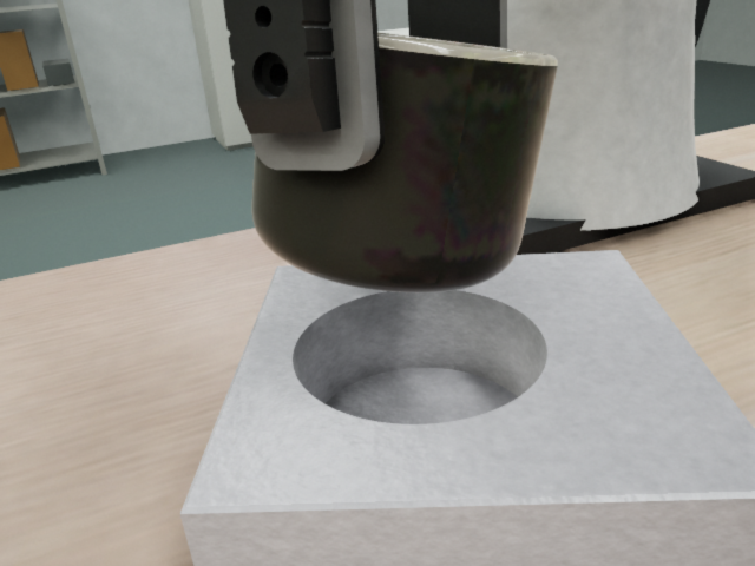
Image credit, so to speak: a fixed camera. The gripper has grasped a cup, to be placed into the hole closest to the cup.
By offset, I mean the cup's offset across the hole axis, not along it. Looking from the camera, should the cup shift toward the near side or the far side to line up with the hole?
Far side

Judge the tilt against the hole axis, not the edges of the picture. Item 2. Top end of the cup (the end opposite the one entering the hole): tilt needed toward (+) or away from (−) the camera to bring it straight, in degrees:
4°

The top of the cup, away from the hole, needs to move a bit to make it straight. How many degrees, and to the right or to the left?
10° to the left

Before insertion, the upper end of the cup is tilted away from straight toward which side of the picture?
Right

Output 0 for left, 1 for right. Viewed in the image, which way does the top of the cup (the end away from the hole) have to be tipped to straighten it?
0

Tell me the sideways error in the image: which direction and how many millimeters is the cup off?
Left, 6.9 mm

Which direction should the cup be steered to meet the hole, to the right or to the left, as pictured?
It should be steered to the right.

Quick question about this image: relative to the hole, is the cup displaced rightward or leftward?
It's displaced leftward.
